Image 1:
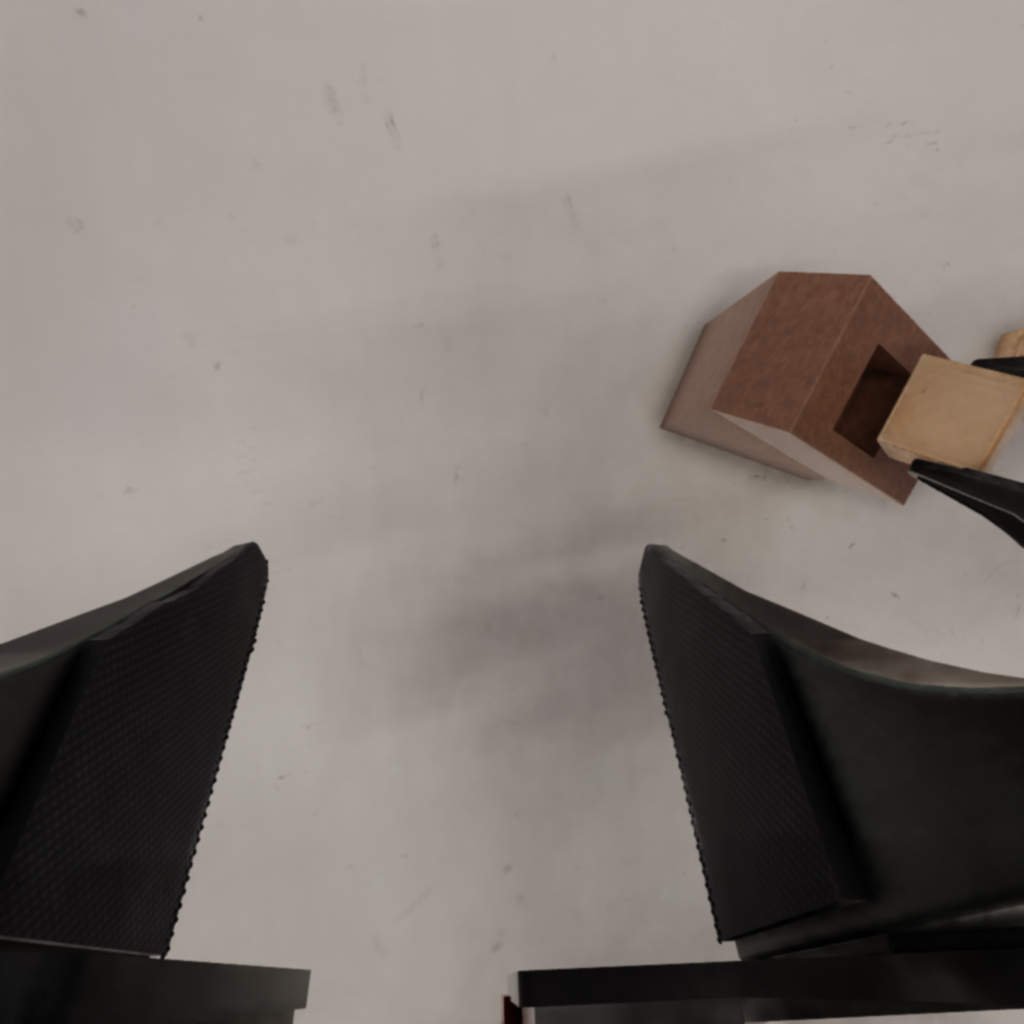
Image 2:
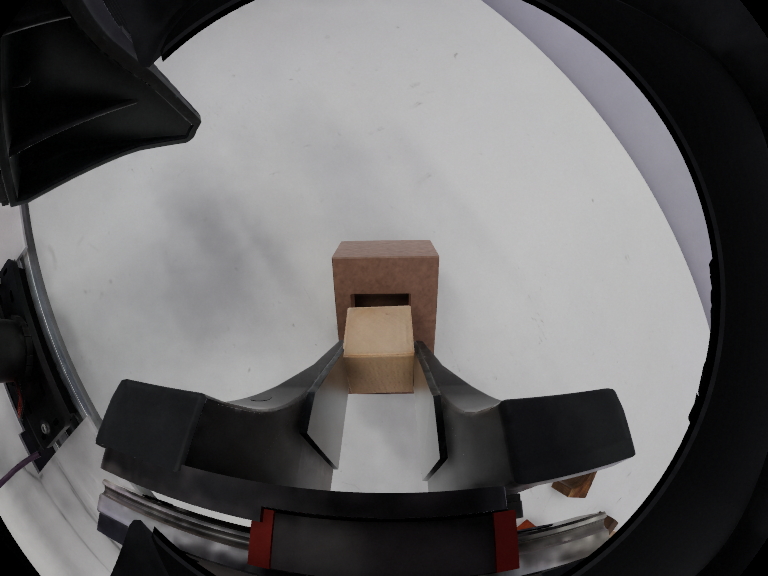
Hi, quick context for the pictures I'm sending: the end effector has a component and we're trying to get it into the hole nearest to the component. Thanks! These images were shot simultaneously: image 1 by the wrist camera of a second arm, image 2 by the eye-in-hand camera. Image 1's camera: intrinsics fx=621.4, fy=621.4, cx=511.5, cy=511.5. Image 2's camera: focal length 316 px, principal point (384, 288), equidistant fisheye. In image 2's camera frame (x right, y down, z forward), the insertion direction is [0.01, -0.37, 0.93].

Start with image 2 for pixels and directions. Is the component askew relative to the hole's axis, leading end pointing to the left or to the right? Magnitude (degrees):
Left, 1°
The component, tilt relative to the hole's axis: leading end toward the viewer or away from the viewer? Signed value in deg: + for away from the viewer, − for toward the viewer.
-19
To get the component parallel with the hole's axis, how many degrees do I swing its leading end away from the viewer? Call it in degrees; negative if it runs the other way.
19
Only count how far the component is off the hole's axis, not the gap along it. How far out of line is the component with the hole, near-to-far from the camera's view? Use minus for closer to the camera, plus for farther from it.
-2.0 mm
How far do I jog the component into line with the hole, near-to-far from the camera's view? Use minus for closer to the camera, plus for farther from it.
+2.0 mm
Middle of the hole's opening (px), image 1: (876, 403)
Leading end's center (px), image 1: (903, 408)
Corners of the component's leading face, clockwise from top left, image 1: (922, 352), (929, 379), (887, 457), (875, 440)
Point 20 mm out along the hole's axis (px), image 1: (932, 416)
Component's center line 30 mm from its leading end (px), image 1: (1005, 438)
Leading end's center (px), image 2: (380, 327)
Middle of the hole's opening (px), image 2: (381, 320)
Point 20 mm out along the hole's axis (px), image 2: (380, 339)
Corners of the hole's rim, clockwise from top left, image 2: (350, 294), (411, 293), (409, 344), (353, 345)
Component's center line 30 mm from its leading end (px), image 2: (380, 376)
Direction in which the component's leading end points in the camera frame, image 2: [0.00, -0.65, 0.76]
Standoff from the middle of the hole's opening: 11.0 mm
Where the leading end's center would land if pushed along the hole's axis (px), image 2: (381, 317)
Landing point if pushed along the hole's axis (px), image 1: (873, 401)
